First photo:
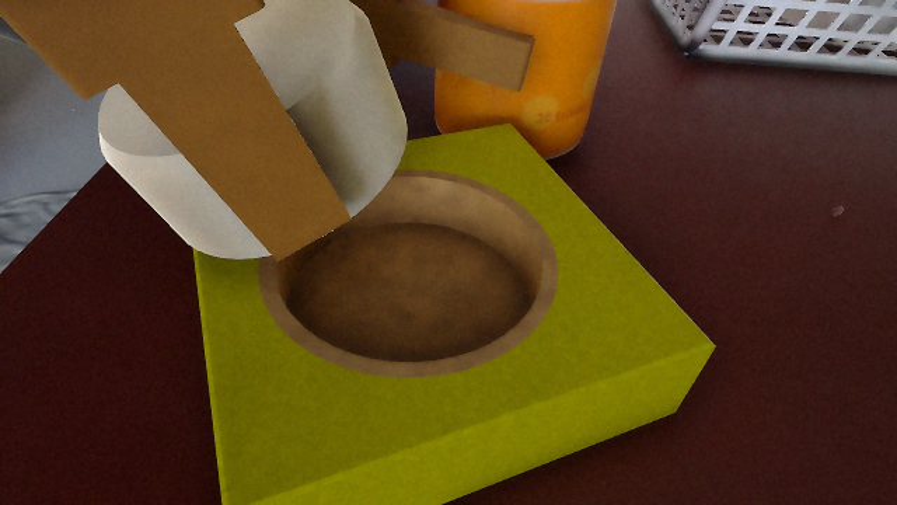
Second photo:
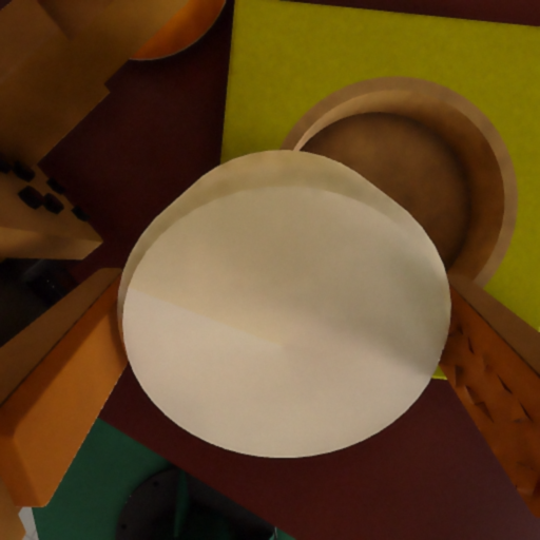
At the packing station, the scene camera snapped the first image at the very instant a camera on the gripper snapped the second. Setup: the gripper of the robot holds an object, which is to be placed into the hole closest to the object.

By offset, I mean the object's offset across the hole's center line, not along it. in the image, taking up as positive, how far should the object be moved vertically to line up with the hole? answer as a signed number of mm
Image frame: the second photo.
+16 mm
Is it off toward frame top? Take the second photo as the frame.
No
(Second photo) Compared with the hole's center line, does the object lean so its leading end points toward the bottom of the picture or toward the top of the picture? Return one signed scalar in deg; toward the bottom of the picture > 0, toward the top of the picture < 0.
-19
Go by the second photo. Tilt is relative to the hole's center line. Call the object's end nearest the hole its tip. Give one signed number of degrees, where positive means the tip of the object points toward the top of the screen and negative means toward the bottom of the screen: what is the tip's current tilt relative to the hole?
19
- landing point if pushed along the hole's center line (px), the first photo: x=295, y=200
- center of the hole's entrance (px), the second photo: x=390, y=207
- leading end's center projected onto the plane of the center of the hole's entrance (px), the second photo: x=280, y=274
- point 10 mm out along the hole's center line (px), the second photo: x=406, y=203
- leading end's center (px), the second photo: x=280, y=279
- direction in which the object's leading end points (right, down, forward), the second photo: [0.01, -0.40, 0.91]
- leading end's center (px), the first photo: x=287, y=158
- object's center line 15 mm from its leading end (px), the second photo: x=282, y=317
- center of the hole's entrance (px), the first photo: x=411, y=253
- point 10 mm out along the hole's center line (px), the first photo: x=411, y=214
